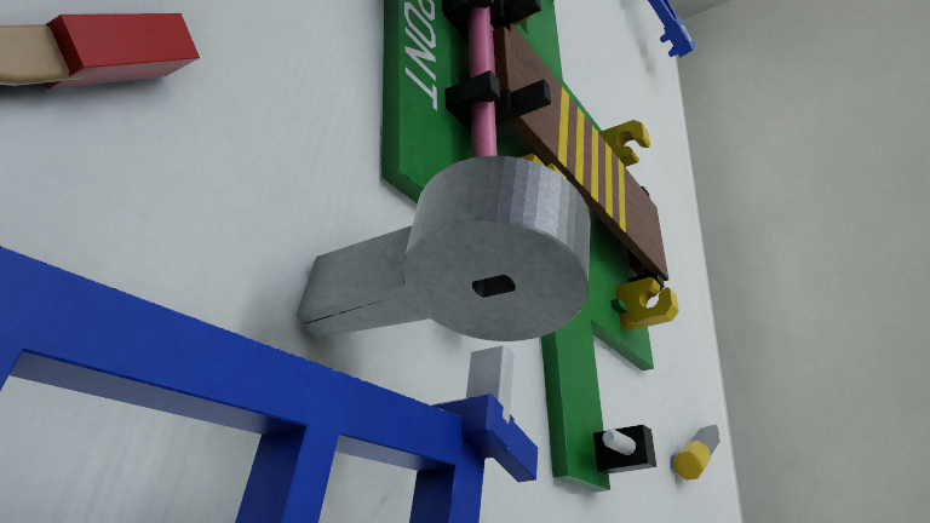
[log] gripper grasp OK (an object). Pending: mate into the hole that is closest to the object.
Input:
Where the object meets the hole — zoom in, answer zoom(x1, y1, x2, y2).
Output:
zoom(340, 243, 620, 523)
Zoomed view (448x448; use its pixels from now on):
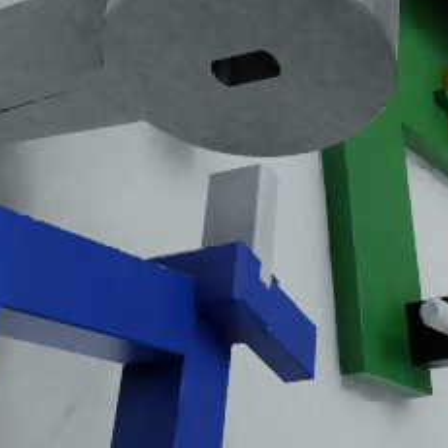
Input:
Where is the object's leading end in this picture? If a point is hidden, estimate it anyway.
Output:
(244,178)
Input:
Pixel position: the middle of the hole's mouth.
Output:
(245,68)
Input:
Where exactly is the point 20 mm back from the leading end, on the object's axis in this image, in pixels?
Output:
(232,297)
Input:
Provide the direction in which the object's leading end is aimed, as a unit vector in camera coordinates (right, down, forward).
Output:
[0.11, -0.76, 0.64]
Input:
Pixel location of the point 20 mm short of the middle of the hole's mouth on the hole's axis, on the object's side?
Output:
(231,169)
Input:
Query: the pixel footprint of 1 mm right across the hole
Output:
6.3
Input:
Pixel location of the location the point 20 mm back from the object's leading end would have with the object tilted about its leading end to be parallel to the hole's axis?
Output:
(229,294)
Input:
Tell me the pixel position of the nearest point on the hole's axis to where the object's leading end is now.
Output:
(231,170)
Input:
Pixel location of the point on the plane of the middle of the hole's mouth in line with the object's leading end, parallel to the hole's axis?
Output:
(257,76)
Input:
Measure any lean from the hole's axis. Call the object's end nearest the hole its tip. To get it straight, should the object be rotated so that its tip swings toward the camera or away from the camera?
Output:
Away from the camera
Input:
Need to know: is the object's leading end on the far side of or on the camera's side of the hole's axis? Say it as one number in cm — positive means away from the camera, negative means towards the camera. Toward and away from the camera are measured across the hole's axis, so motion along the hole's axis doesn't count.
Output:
+0.15
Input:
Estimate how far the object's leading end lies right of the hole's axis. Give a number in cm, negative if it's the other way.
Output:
+0.20
